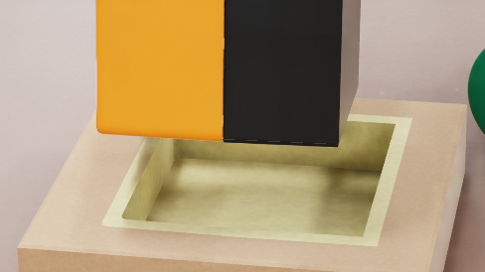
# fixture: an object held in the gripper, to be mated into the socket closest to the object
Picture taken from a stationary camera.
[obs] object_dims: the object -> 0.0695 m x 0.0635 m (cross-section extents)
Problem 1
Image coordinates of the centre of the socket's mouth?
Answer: [263, 169]
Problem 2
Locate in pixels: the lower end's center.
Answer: [233, 113]
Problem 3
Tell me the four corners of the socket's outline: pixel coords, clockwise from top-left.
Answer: [174, 109], [395, 123], [362, 237], [119, 220]
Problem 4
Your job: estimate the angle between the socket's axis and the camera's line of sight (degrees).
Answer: 64
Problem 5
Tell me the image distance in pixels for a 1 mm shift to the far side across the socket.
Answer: 1.6
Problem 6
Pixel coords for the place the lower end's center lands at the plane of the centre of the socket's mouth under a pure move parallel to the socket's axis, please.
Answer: [234, 175]
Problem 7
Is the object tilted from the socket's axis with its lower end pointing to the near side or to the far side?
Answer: near side
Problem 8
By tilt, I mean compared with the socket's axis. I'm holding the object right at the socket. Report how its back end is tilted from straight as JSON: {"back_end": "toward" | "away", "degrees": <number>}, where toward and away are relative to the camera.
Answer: {"back_end": "away", "degrees": 11}
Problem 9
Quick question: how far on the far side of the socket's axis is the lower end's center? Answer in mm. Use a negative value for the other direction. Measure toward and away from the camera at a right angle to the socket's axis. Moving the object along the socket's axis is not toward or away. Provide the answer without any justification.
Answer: -3.1
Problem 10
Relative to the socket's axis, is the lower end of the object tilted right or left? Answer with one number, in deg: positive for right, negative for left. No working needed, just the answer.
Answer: -2
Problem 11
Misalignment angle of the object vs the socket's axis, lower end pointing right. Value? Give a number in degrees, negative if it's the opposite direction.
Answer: -2
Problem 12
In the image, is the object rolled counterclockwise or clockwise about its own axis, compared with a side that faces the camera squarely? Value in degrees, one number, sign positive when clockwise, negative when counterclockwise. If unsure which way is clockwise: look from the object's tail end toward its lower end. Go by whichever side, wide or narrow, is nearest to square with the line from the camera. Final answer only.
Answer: 7
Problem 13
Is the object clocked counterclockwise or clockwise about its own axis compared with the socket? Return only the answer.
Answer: counterclockwise
